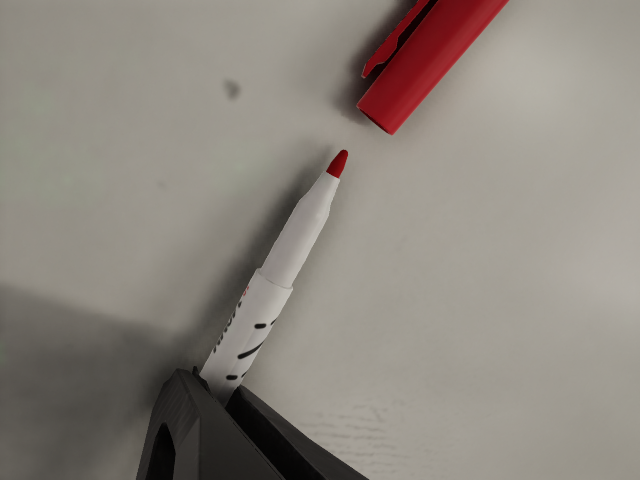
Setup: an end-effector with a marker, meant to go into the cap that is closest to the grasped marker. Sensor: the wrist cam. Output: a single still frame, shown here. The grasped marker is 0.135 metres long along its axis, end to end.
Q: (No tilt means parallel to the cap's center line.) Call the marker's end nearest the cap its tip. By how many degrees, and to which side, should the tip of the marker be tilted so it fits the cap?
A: 11° to the right
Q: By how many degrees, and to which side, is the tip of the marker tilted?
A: 11° to the left
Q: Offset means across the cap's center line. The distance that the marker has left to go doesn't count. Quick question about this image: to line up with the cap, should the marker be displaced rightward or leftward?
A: It should be displaced rightward.
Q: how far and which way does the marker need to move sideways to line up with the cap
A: 0.7 mm right
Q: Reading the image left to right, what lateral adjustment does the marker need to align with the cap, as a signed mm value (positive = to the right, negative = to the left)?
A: +0.7 mm
